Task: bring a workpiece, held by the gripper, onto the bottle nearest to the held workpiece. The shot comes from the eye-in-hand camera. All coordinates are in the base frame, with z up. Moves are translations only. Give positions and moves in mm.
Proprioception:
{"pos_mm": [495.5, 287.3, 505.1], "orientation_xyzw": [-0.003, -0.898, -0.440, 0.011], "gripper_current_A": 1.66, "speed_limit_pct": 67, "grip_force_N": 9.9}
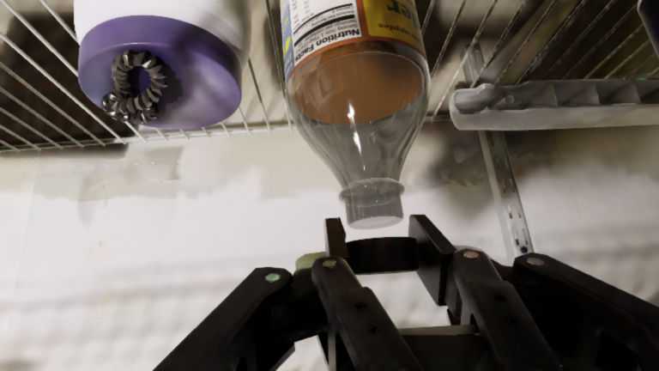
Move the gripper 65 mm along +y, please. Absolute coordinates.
[495.5, 352.3, 505.1]
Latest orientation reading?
[-0.003, -0.898, -0.440, 0.011]
